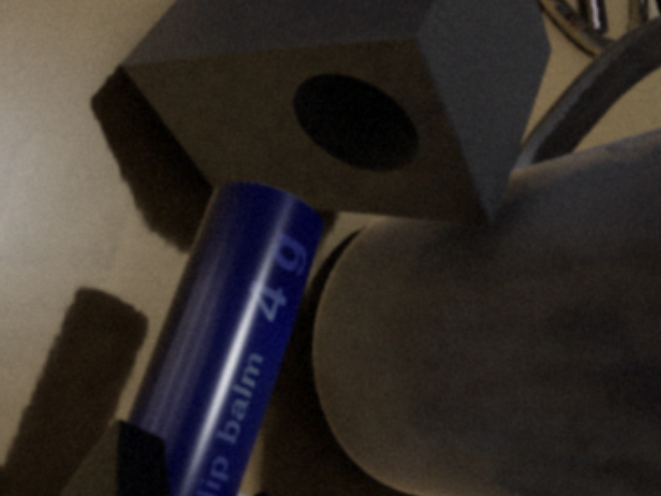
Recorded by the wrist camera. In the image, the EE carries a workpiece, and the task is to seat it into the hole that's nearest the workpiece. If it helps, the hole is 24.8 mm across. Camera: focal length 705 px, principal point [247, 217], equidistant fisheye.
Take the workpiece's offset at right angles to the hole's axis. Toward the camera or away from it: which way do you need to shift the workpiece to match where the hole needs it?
Away

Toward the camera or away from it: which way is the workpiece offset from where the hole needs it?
Toward

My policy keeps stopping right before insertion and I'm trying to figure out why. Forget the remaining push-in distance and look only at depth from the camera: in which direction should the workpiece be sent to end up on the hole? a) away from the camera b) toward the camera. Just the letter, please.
a

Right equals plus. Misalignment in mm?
-5.4 mm

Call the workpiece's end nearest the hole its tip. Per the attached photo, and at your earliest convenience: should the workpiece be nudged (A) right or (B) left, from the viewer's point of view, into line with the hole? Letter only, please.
A

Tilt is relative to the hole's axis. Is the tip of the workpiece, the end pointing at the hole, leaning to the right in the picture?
No

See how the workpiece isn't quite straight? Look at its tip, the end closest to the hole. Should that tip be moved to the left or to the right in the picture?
Right

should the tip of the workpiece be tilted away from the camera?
yes
